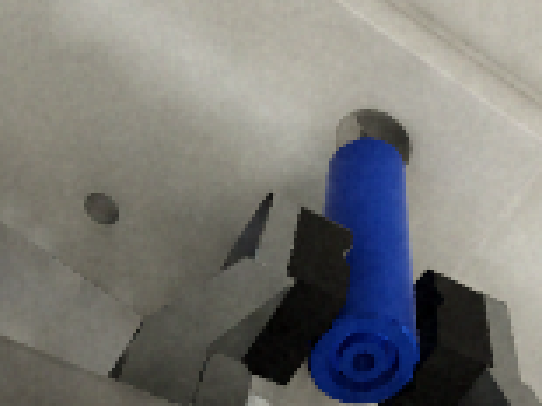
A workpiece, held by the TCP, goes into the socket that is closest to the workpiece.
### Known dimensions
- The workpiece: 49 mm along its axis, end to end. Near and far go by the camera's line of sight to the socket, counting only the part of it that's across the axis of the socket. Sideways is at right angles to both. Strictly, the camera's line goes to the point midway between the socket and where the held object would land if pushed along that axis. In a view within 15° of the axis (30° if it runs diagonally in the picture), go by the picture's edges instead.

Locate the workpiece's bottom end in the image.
(366, 171)
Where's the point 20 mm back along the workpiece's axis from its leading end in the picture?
(365, 232)
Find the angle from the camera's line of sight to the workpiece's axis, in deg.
32.2
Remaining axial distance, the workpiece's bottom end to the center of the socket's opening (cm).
0.48 cm
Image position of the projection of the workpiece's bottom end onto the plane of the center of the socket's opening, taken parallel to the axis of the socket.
(372, 158)
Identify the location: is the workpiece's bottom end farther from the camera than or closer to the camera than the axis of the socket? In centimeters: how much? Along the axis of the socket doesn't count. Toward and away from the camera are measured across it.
0.29 cm farther
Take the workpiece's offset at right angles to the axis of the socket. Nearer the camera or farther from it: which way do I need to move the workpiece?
Nearer the camera.
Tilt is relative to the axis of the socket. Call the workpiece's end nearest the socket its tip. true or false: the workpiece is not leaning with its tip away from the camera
false
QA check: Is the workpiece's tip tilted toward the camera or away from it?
The tip is tilted 9.1° away from the camera.
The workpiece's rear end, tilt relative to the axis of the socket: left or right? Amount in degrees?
14.1° right
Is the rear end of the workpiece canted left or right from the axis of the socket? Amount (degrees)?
14.1° right
